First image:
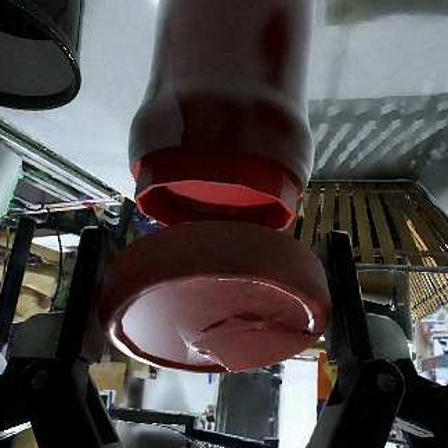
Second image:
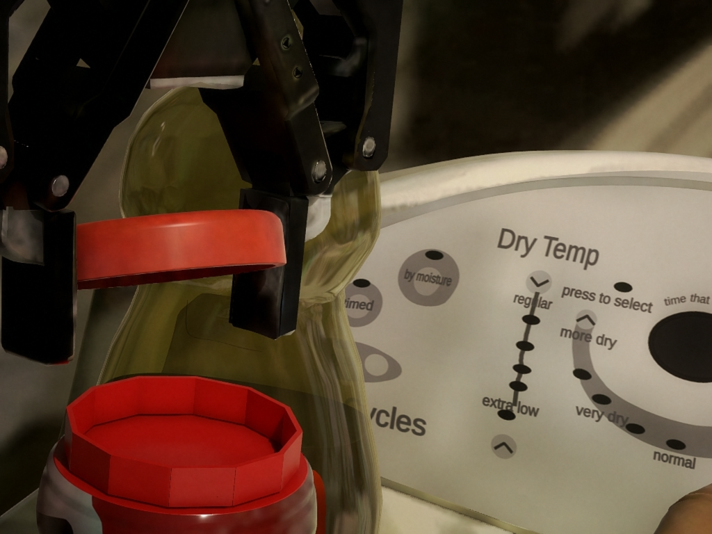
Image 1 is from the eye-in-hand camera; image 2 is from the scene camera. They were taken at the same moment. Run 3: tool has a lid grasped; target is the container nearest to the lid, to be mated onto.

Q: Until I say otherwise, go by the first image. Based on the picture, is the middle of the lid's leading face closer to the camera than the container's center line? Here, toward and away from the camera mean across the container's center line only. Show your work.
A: The first image: leading end at (216, 290), container at (214, 214)
The second image: leading end at (157, 278), container at (184, 418)
Let g be the gap along the axis, d the offset away from the first image's camera, and s the offset to the right in the first image
s ≈ 3.2 mm
In the first image it looks 22.7 mm out along the axis: 0.94 g + 0.34 d = 22.7
In the second image it looks -9.4 mm across the axis (right is positive): 0.65 d + 0.76 s = -9.4
Solving: g = 30.7 mm, d = -18.2 mm
Final answer: yes
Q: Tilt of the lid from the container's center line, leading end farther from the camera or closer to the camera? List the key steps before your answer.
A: If it were straight, the lid would be seen about 81° from end-on
It's seen about 59° from end-on
Its back end leans 81 - 59 = 22° closer to the camera, so its leading end points farther from the camera
Final answer: farther
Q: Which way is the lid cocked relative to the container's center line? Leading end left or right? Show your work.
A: Leading end at (216, 290)
10 mm back along its center line: (216, 321)
If it were straight, that would be at (212, 324)
The difference has a component of 3.2 px right
At about 3.46 px/mm, that's 3.2 / 3.46 = 0.9 mm
Its back end leans asin(0.9 / 10) = 5° that way, so its leading end points left
Final answer: left
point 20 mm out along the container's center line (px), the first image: (208, 267)
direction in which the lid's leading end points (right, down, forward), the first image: [-0.04, -0.75, 0.66]
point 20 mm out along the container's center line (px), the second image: (190, 343)
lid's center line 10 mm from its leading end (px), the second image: (153, 239)
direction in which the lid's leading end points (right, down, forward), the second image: [0.10, 0.99, -0.04]
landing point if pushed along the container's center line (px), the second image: (149, 391)
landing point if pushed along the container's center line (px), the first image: (226, 196)
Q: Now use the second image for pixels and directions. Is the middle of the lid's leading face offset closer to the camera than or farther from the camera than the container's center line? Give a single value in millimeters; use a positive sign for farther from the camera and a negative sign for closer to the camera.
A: 16.1
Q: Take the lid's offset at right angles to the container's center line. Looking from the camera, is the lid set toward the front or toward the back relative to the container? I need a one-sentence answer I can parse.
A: It is set toward the back.
